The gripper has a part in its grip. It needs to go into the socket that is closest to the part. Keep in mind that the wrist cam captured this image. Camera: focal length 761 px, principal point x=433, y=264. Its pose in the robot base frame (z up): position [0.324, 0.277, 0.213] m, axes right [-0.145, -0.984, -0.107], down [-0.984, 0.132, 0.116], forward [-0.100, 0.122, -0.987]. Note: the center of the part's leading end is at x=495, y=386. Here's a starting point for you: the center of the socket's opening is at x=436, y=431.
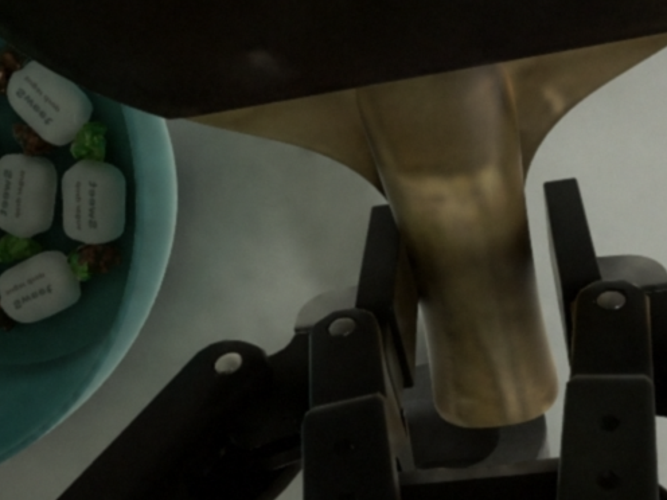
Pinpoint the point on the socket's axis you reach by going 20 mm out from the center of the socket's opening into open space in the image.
x=423, y=378
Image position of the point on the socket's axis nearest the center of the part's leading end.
x=428, y=397
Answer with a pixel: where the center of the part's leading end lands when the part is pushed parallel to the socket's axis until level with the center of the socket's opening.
x=502, y=420
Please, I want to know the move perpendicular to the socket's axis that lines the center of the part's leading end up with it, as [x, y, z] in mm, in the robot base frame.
[-0.7, 18.3, 1.3]
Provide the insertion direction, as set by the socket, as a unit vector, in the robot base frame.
[-0.89, 0.00, -0.46]
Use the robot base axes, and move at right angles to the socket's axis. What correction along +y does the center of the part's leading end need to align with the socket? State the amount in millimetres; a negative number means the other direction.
18
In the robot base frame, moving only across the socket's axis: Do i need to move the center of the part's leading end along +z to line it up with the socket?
Yes
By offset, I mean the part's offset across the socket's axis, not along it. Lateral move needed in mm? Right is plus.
-18 mm
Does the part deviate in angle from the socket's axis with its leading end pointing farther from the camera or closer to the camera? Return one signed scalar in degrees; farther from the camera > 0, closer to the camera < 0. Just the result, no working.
13
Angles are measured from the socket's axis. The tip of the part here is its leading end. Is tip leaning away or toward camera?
away
